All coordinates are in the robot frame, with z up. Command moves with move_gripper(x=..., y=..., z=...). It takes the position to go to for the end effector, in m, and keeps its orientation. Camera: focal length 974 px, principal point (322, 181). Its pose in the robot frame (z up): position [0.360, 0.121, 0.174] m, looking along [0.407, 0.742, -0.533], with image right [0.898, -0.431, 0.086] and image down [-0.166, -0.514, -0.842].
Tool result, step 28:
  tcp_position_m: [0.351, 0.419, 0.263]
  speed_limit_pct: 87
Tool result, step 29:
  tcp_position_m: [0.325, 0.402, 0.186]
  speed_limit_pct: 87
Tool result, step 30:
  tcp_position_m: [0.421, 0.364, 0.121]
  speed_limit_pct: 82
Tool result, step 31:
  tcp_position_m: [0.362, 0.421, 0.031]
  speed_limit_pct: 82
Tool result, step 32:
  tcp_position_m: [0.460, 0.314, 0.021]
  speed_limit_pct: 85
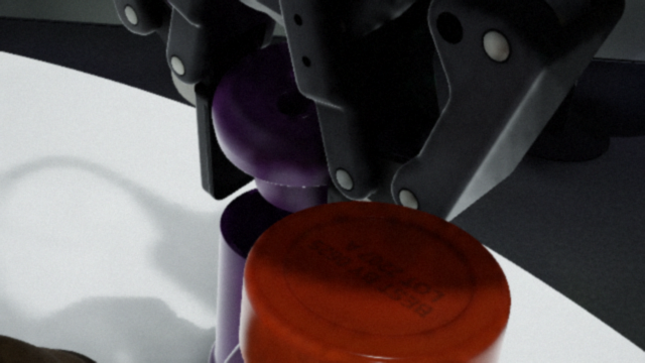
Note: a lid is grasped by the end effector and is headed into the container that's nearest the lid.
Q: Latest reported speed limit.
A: 85%

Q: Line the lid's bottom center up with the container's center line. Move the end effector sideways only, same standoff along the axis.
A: move_gripper(x=0.458, y=0.314, z=0.021)

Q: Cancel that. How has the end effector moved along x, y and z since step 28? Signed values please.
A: [0.109, -0.105, -0.242]
